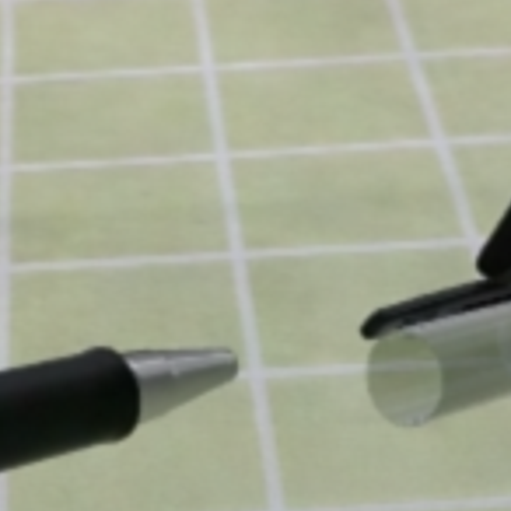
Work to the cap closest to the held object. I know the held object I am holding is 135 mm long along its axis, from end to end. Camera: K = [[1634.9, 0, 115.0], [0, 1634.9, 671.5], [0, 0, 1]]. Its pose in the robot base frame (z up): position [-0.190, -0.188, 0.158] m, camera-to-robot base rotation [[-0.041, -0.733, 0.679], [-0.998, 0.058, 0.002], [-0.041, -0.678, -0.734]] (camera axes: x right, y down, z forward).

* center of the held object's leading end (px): (228, 364)
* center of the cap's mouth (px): (404, 379)
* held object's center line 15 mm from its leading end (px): (112, 393)
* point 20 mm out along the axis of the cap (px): (271, 416)
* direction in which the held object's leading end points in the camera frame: [0.73, -0.29, 0.62]
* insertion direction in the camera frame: [0.72, -0.28, 0.63]
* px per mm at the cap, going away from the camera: 8.0

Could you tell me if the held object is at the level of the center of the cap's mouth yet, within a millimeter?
no
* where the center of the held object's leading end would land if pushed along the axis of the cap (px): (353, 333)

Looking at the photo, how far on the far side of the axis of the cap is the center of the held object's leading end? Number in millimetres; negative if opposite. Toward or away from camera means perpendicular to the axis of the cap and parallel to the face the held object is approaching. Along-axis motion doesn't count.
+5

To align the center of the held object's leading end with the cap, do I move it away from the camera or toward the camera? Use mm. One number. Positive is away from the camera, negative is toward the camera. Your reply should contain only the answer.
-5

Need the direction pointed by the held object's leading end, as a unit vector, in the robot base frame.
[0.60, -0.74, -0.29]

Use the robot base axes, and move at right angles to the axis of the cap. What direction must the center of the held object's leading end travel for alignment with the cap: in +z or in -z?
-z

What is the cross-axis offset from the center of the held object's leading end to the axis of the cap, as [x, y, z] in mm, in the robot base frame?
[-5.9, -4.3, -1.5]

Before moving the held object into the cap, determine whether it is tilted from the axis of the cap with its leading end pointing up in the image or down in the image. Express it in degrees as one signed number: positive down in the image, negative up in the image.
0

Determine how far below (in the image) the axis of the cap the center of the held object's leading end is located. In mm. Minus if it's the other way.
-6
